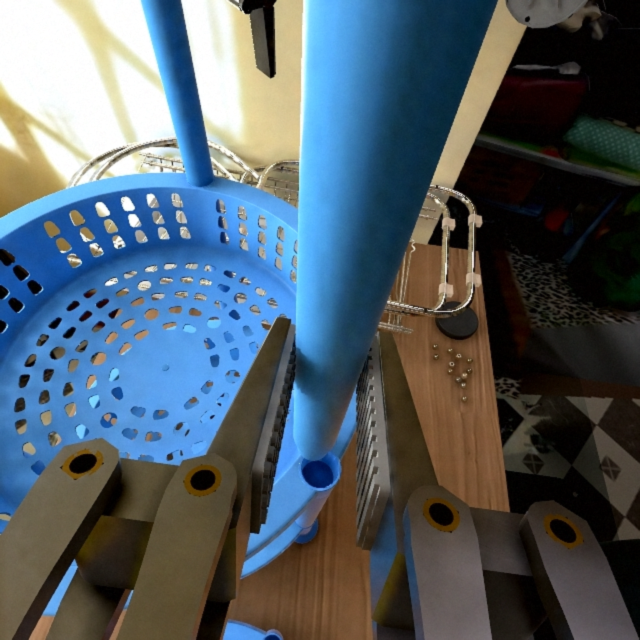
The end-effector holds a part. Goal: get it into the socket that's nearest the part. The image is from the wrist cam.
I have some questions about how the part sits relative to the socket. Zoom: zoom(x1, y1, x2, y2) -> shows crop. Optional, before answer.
zoom(250, 380, 380, 510)
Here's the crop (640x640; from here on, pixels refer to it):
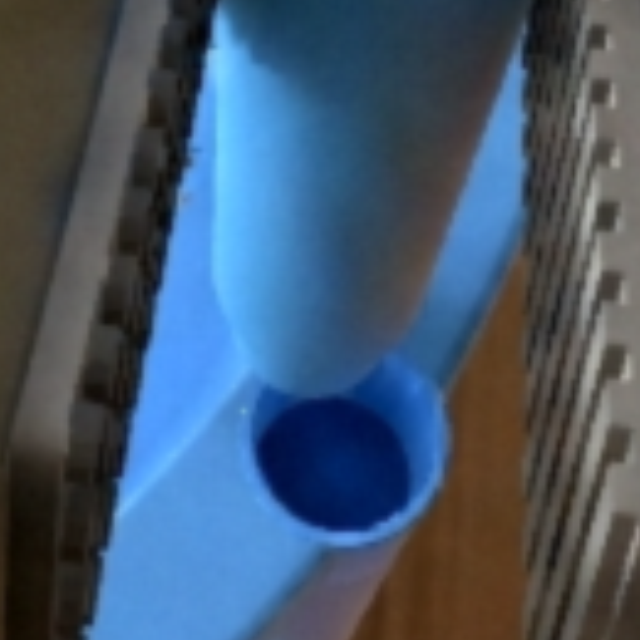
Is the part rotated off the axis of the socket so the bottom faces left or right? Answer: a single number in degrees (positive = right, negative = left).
0
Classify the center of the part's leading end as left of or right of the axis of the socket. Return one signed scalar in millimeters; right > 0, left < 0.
-4.0
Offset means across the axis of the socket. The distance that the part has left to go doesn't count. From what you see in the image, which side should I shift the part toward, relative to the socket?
The right
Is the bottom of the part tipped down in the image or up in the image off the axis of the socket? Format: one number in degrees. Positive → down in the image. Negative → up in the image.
0
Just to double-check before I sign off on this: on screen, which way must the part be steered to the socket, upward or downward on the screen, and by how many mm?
Downward, 10.7 mm
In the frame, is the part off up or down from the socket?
up
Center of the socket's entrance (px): (344, 434)
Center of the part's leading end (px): (311, 316)
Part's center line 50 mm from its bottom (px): (340, 161)
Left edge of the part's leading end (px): (230, 315)
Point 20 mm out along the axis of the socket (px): (358, 391)
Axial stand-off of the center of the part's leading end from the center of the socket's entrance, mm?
Unclear from nearly end-on: probably 3 to 26 mm. A look from the side would settle it.
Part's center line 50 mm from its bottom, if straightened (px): (341, 163)
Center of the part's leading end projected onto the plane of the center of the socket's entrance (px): (308, 331)
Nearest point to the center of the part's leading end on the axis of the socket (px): (348, 421)
